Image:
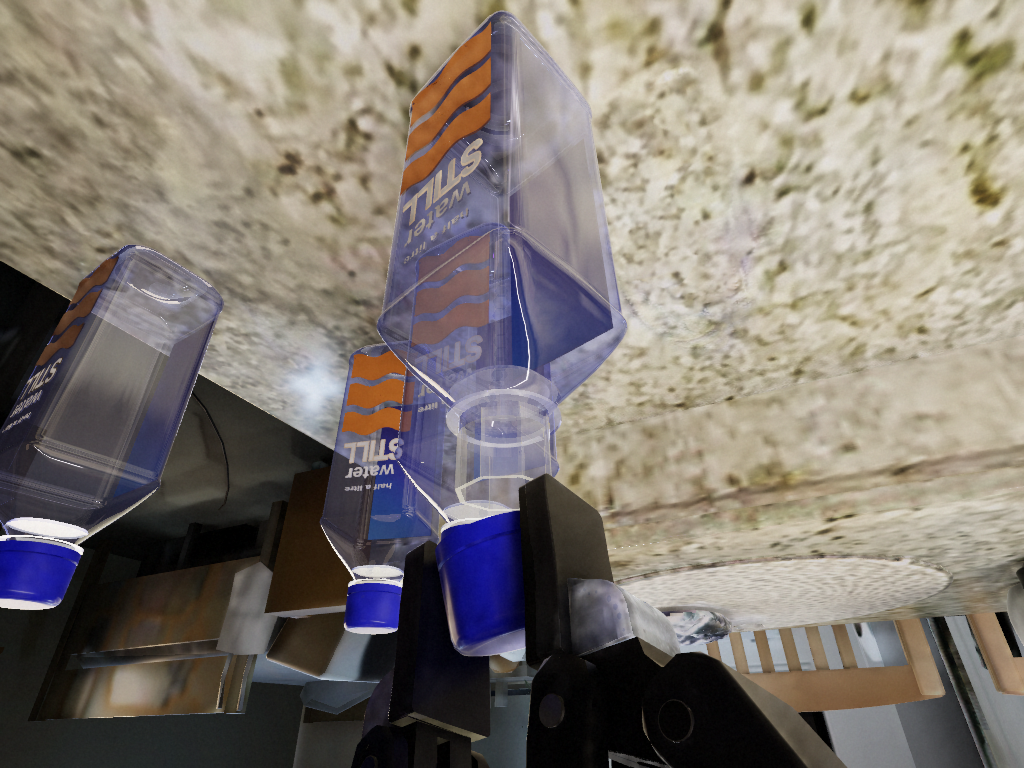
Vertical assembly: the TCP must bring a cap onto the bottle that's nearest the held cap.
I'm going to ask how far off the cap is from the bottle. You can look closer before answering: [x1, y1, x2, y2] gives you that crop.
[370, 430, 690, 750]
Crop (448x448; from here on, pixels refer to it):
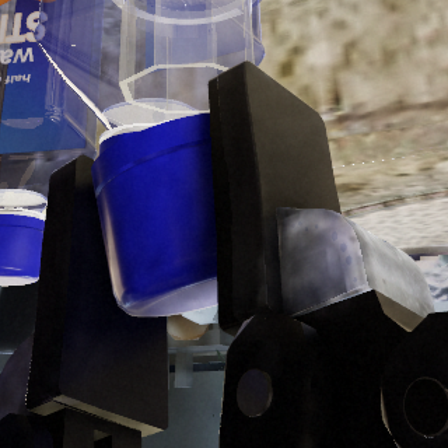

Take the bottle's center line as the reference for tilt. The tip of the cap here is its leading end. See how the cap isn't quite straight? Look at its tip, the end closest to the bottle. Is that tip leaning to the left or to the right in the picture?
Left

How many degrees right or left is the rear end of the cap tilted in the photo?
13° right.

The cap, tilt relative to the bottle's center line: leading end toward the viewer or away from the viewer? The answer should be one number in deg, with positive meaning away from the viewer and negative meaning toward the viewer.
2

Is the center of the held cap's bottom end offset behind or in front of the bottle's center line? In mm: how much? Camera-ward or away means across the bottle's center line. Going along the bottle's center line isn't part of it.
5.2 mm in front

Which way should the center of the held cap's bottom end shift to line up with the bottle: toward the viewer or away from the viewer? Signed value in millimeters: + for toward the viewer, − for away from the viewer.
-5.2
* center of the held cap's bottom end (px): x=184, y=151
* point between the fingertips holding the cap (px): x=185, y=144
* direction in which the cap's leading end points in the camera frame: [-0.24, -0.80, 0.55]
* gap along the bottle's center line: 12.9 mm
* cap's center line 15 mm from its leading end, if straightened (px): x=184, y=245
